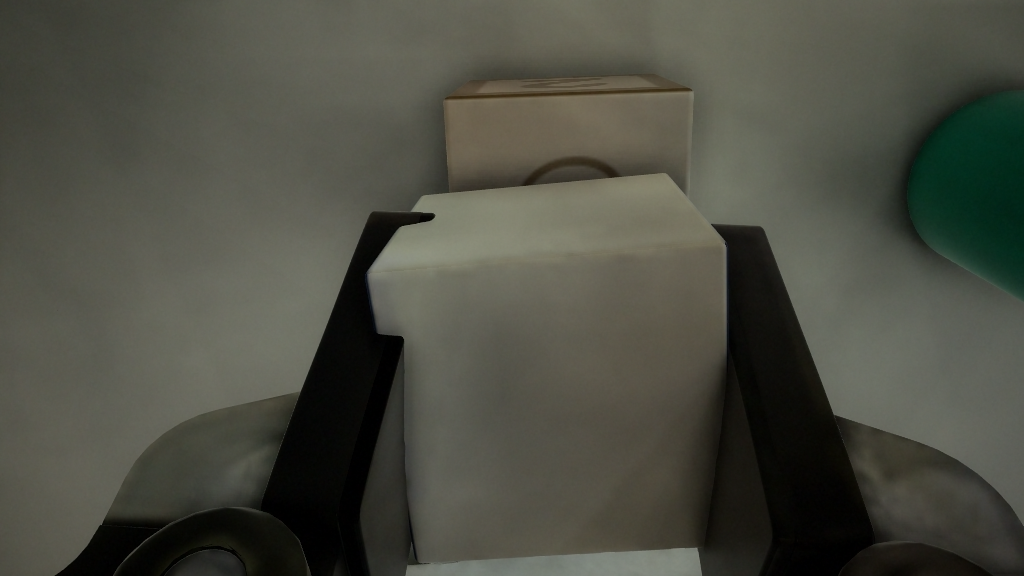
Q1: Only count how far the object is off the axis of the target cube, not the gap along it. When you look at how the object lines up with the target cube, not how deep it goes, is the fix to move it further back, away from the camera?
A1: No
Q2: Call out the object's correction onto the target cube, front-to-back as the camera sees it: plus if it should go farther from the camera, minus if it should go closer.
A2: -10.0 mm
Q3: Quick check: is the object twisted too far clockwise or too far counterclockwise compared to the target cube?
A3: counterclockwise
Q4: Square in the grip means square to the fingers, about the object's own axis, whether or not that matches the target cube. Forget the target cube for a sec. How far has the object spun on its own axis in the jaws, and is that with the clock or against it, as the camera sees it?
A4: 7.2 degrees against the clock
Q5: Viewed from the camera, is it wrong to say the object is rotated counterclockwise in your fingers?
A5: No
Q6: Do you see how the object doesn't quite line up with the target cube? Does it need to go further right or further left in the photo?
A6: It needs to go further right.
